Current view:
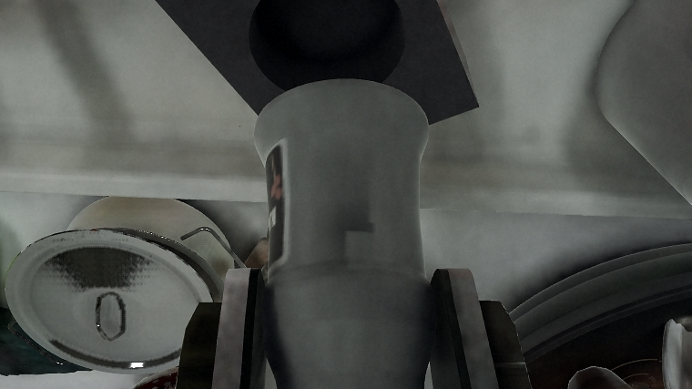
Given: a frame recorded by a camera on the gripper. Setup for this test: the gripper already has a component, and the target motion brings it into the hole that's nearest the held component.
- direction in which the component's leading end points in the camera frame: [-0.03, -0.89, 0.46]
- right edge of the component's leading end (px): (427, 130)
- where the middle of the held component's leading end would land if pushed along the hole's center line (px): (337, 49)
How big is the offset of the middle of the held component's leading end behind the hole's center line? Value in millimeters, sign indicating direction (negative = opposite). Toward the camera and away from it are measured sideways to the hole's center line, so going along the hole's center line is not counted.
2.3
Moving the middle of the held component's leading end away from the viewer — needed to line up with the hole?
no
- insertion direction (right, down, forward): [-0.03, -0.80, 0.60]
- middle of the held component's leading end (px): (341, 133)
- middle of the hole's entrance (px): (327, 42)
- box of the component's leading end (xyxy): [254, 76, 427, 175]
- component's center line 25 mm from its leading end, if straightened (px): (344, 213)
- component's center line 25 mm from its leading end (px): (344, 222)
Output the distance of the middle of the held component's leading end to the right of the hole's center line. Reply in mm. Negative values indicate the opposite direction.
2.8
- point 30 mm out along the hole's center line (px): (329, 115)
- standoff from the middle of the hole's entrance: 34.4 mm
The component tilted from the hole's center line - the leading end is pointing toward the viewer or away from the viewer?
toward
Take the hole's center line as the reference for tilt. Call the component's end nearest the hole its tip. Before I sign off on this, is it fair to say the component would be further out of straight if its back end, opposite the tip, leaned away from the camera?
Yes
